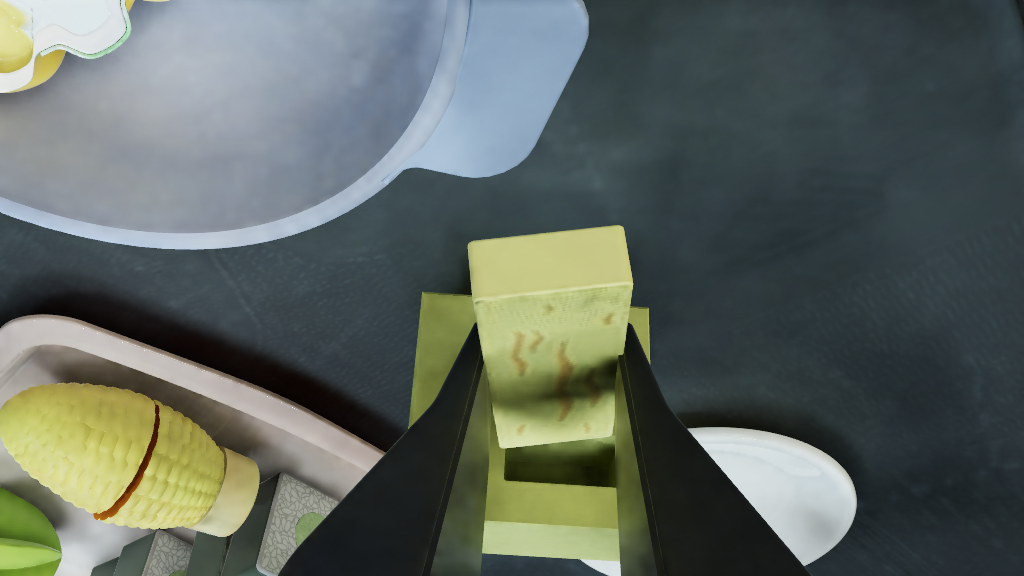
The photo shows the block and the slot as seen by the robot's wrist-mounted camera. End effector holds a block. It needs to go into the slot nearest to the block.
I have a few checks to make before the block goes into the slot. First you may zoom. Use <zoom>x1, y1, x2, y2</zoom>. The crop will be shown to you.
<zoom>290, 116, 750, 576</zoom>
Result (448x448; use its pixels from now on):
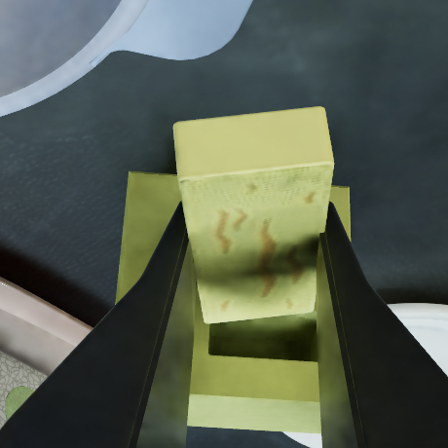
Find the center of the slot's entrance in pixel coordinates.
(266, 333)
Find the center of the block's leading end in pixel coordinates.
(256, 296)
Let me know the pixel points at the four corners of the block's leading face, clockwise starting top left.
(200, 280), (307, 268), (314, 312), (204, 324)
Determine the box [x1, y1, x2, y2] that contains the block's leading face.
[200, 268, 314, 324]
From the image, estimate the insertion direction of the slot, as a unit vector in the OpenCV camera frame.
[-0.07, 0.51, 0.86]
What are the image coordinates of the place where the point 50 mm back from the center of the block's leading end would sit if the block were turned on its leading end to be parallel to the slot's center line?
(283, 190)
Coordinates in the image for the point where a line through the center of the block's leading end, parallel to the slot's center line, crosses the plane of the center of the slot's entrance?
(252, 311)
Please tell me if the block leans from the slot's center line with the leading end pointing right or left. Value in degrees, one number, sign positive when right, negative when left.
5.0
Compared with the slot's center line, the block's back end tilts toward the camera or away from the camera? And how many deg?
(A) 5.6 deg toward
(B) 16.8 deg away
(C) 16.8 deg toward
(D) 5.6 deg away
A
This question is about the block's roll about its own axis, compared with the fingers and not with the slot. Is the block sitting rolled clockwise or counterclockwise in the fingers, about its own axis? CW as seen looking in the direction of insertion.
counterclockwise
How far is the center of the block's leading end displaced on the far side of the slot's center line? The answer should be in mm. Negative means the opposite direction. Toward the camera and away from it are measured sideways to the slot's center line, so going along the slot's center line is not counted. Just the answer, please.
4
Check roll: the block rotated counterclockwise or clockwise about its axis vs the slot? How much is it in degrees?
counterclockwise, 8.2 deg
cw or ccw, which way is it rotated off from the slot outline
ccw
